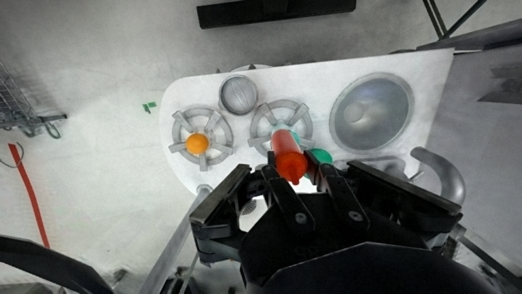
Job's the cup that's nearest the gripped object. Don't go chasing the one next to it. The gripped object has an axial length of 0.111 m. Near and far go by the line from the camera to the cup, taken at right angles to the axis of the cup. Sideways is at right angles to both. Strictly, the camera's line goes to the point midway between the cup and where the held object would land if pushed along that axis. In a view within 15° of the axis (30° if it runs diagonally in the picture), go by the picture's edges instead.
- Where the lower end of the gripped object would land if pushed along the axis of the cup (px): (281, 136)
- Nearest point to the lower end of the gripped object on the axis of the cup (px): (286, 147)
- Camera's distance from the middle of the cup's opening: 25.6 cm
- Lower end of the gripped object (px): (282, 139)
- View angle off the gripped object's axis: 20.2 deg
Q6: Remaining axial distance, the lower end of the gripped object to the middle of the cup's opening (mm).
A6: Unclear at this size: roughly 0 to 19 mm. A closer look would help.
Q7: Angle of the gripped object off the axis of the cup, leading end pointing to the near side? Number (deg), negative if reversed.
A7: 0.7
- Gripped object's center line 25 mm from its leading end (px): (284, 145)
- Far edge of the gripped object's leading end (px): (285, 149)
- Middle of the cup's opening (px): (285, 143)
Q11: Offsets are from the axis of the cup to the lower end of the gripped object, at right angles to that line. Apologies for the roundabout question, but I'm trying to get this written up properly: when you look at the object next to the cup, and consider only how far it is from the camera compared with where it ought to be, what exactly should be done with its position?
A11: Move it farther from the camera
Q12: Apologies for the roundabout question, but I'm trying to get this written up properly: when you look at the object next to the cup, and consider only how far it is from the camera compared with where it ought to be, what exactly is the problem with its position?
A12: It's too close to the camera
